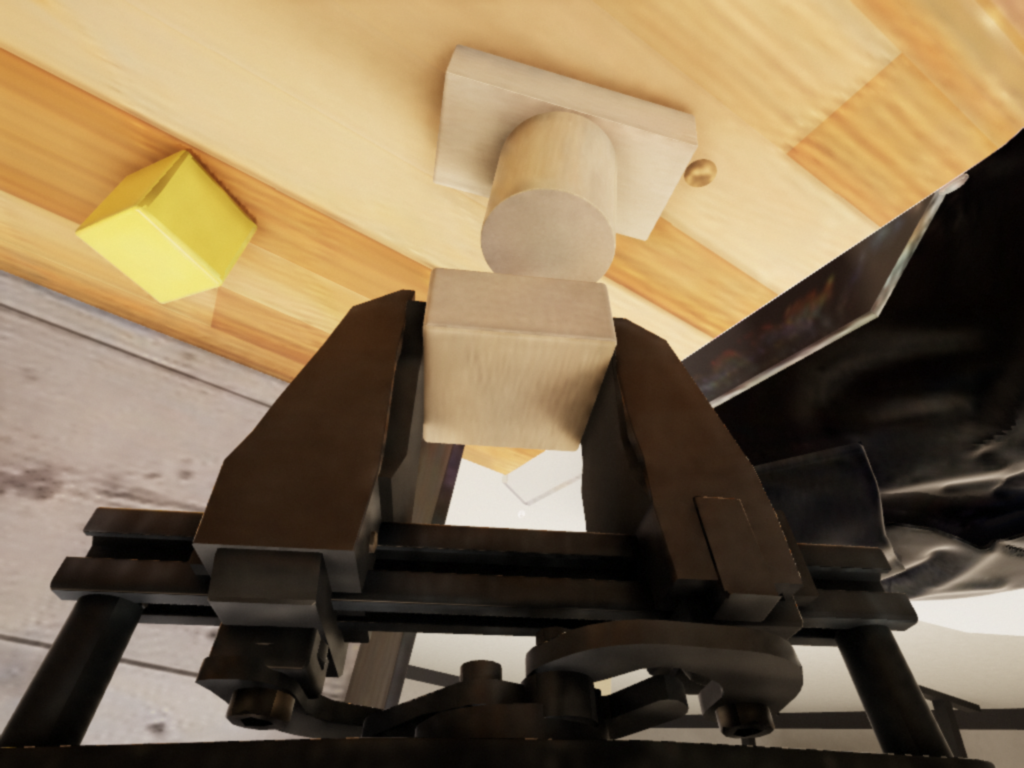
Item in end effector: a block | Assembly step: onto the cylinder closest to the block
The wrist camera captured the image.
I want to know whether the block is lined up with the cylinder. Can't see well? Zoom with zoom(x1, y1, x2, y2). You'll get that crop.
zoom(320, 100, 640, 420)
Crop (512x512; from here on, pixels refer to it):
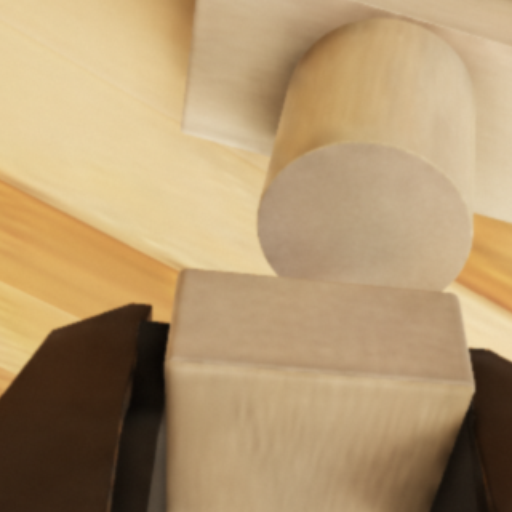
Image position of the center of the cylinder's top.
[362, 237]
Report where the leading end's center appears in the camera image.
[304, 382]
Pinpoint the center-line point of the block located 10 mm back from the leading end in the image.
[304, 445]
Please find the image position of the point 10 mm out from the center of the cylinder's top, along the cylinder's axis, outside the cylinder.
[356, 288]
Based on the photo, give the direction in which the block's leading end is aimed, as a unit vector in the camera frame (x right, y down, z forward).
[-0.01, -0.75, 0.66]
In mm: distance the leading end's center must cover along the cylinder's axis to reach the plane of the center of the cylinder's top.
27 mm
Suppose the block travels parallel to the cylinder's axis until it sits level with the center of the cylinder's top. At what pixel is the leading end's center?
[329, 234]
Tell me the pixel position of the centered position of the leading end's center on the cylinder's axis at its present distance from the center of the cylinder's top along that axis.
[342, 386]
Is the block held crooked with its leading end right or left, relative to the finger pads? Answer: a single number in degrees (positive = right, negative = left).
-0.1
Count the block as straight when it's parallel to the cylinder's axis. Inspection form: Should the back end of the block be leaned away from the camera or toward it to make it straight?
The back end should be leaned 5.9° away from the camera.
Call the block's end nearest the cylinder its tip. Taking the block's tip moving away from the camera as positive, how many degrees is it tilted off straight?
5.9°
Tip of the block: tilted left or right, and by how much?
Left by 7.1°
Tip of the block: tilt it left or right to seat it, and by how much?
Right by 7.1°
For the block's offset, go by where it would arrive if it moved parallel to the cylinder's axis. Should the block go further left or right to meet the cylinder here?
right
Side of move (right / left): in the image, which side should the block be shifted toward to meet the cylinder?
Right
